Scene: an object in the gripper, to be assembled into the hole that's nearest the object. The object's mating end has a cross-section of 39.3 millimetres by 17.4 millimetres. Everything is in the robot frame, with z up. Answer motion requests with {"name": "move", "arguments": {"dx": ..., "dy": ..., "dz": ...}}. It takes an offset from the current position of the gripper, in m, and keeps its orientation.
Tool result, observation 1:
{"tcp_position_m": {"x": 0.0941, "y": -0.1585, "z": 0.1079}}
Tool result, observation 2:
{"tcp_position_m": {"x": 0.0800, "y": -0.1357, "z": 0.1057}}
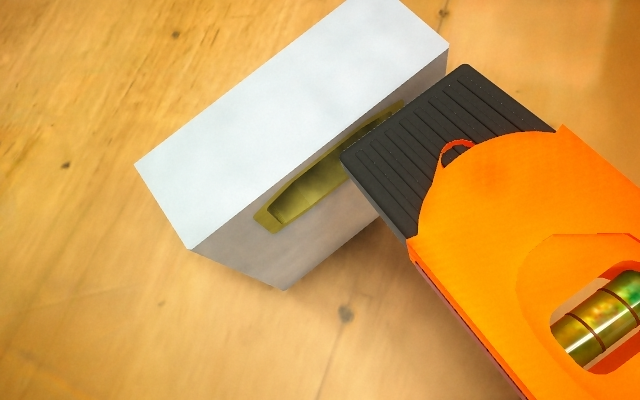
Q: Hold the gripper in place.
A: {"name": "move", "arguments": {"dx": 0.0000, "dy": 0.0000, "dz": 0.0000}}
